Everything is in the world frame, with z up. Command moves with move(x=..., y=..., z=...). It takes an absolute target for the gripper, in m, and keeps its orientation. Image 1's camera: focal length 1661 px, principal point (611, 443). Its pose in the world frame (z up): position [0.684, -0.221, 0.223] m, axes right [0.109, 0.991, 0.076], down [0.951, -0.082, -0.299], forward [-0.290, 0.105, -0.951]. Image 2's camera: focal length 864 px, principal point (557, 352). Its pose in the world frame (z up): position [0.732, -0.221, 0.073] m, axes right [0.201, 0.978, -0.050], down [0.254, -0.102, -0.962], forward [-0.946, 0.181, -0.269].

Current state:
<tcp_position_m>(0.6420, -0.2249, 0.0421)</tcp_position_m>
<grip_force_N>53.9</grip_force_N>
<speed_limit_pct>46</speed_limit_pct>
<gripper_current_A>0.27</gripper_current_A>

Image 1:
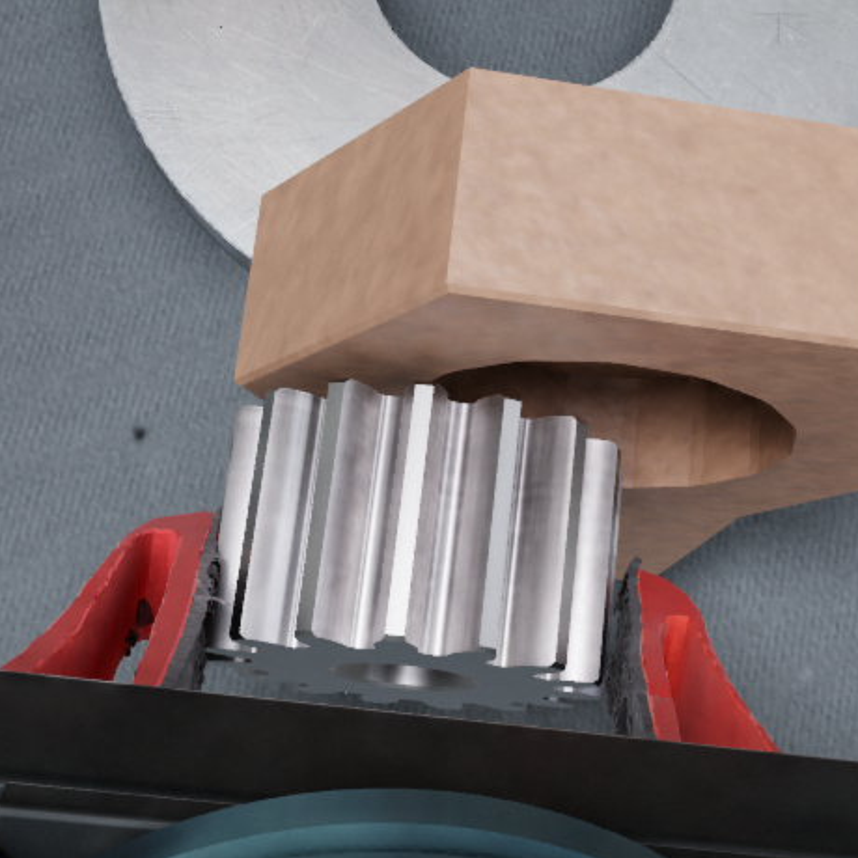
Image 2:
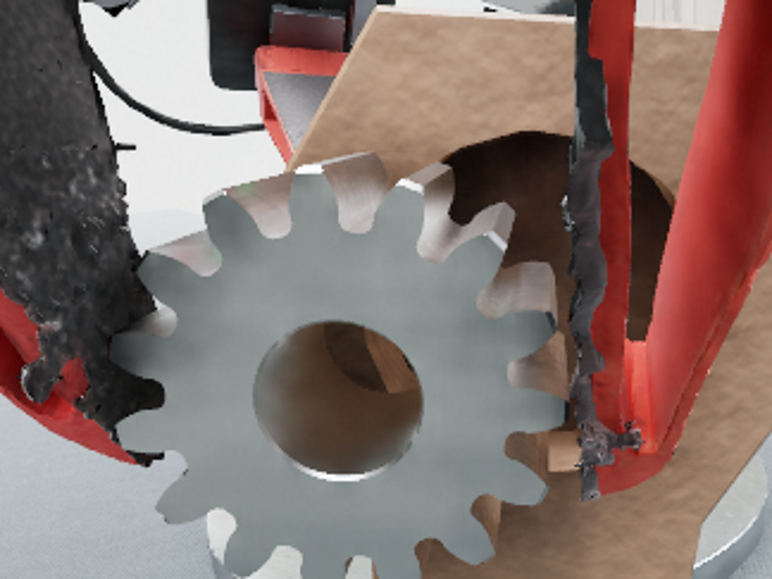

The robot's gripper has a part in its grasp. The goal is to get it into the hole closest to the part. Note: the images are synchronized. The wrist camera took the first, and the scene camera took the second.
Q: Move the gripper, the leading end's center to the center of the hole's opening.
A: move(x=0.6423, y=-0.2065, z=0.0430)
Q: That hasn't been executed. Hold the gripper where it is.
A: move(x=0.6420, y=-0.2249, z=0.0421)
